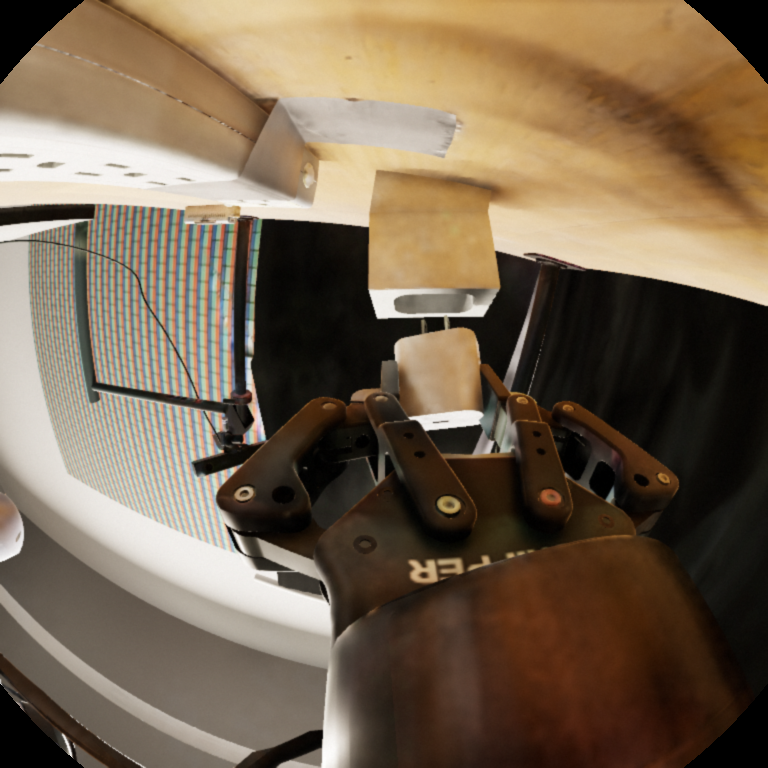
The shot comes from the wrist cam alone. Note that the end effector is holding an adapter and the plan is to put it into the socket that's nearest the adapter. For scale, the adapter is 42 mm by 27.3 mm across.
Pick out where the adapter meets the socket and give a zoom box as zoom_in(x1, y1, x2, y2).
zoom_in(320, 270, 520, 470)
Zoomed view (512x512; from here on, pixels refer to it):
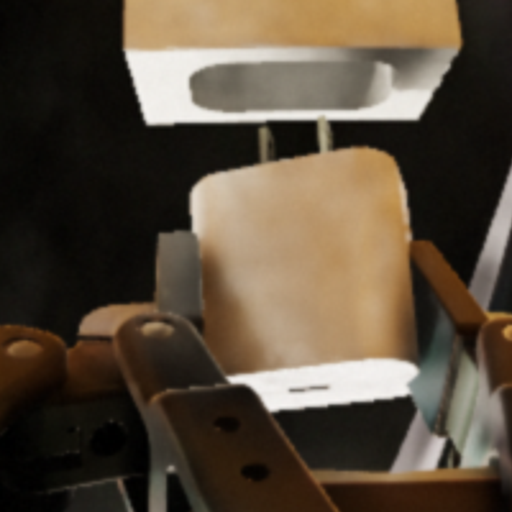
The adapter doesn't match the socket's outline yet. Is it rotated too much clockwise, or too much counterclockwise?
It's rotated too much counterclockwise.
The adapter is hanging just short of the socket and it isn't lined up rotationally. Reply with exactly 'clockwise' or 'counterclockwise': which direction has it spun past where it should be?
counterclockwise
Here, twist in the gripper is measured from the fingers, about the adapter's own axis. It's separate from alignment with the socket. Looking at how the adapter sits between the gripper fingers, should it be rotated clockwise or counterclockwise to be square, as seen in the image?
Clockwise
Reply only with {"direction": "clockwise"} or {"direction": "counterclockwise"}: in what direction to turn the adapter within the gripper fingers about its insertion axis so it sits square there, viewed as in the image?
{"direction": "clockwise"}
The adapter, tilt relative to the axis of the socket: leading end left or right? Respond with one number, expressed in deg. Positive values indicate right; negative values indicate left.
-1.0
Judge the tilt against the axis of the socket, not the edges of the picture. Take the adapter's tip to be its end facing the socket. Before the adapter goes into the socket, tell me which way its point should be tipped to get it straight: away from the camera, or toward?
Toward
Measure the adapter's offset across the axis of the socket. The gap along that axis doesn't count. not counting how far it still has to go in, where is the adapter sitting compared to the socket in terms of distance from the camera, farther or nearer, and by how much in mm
farther, 6.4 mm
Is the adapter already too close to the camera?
No
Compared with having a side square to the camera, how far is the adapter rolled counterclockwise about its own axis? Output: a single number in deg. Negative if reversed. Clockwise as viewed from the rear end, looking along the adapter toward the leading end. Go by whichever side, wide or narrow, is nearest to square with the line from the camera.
13.7
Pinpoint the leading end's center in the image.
(294, 125)
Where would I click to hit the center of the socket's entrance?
(292, 88)
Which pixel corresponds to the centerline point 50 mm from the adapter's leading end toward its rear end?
(308, 350)
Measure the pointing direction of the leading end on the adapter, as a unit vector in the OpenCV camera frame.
[0.01, -0.93, 0.38]
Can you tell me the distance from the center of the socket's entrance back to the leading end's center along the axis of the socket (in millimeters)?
6.0 mm
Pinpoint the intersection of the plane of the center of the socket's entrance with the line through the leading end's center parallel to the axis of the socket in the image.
(293, 99)
